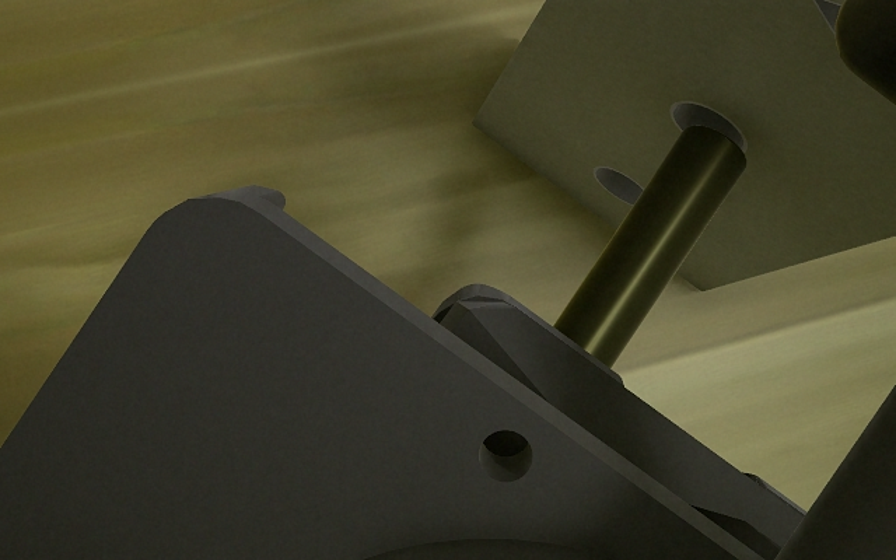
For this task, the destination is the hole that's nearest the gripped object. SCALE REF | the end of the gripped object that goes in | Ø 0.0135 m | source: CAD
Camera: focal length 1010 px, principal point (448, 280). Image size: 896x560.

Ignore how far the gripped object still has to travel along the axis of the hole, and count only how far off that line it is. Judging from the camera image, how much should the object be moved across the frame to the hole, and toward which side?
3.1 mm toward the left
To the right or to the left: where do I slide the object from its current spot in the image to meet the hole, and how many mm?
To the left, 3.1 mm
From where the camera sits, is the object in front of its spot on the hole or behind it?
in front
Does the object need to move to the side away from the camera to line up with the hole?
Yes
